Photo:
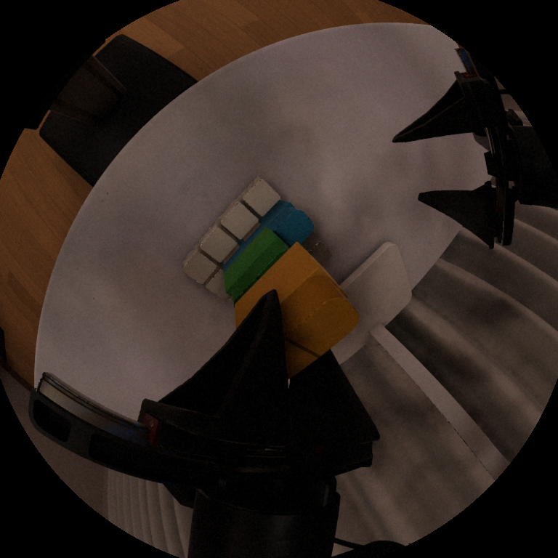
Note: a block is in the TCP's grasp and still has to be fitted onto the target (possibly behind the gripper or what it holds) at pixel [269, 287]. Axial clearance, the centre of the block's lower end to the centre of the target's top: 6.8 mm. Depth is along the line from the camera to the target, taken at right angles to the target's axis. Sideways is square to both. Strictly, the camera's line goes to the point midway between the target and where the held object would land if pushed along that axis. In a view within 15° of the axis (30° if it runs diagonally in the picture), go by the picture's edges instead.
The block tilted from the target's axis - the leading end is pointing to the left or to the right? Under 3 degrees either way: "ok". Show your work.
Leading end at x=278, y=286
50 mm back along its center line: x=299, y=337
If it were straight, that would be at x=308, y=332
The difference has a component of 10.1 px to the left
At about 2.02 px/mm, that's 10.1 / 2.02 = 5.0 mm
Its back end leans asin(5.0 / 50) = 6° that way, so its leading end points to the right
Answer: Right
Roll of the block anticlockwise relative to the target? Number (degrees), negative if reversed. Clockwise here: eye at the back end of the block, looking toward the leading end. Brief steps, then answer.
Across its leading end, its midline runs from x=249, y=314 to x=311, y=255
Matched to the target, that would run from x=248, y=314 to x=311, y=255
So it's rolled about 1° anticlockwise
Answer: 1
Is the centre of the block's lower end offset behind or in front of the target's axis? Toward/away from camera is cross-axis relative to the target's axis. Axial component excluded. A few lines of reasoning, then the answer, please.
Leading end at x=278, y=286, target at x=269, y=287
Gap along the axis ≈ 6.8 mm
Pushed straight on, it lands at x=276, y=282
Its miss has a component of 1.6 px toward the viewer
Scale that way ≈ 1.18 px/mm
Offset = 1.6 / 1.18 = 1.4 mm
Answer: In front
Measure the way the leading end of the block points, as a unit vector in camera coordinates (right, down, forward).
[-0.20, -0.48, 0.85]
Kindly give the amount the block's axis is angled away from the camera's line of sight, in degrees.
33 degrees
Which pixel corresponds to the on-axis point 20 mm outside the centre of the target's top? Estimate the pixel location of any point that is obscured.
x=277, y=302
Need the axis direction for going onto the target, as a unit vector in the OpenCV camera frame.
[-0.29, -0.43, 0.85]
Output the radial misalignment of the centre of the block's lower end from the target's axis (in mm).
6.0 mm
